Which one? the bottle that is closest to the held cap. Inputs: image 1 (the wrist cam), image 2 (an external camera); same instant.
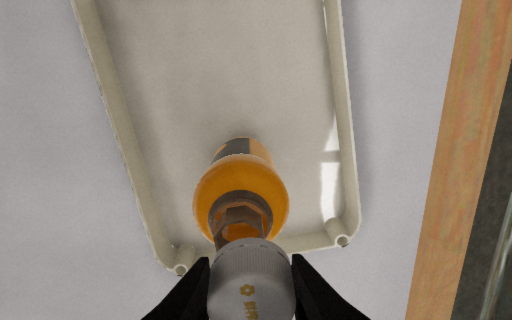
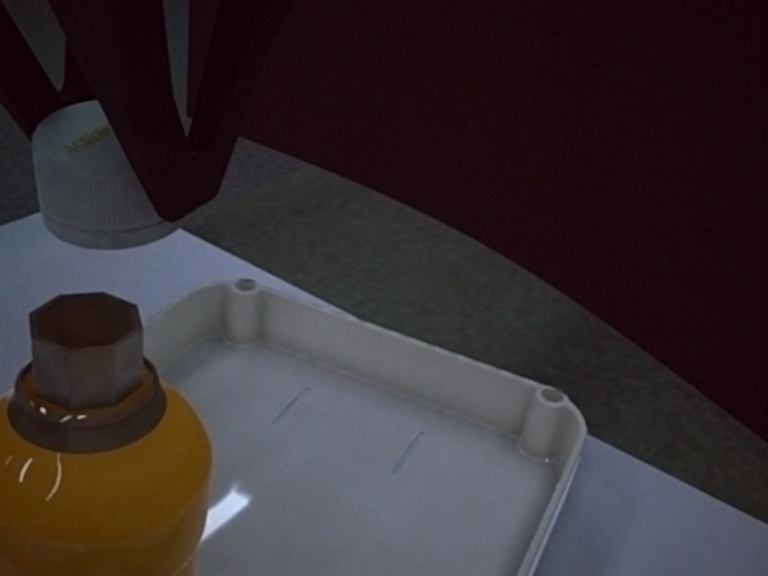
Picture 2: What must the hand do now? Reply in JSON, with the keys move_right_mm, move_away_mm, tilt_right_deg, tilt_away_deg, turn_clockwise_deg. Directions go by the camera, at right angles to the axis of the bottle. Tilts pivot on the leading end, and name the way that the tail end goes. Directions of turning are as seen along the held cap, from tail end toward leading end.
{"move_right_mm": -7.4, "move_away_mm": 0.2, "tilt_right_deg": 5, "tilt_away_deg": 4, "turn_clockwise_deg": 0}
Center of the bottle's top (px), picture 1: (239, 243)
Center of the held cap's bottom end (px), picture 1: (250, 269)
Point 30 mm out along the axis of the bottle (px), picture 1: (238, 285)
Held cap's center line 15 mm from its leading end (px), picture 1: (251, 301)
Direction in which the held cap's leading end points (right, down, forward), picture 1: [-0.03, -0.39, 0.92]
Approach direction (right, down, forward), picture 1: [-0.03, -0.28, 0.96]
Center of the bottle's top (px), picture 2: (86, 320)
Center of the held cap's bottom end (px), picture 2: (118, 210)
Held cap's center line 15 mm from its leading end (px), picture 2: (110, 147)
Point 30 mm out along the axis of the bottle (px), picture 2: (81, 201)
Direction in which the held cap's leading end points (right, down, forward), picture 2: [-0.06, 0.80, 0.59]
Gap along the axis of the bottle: 28 mm
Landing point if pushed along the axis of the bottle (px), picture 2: (120, 320)
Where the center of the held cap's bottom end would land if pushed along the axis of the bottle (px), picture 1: (250, 232)
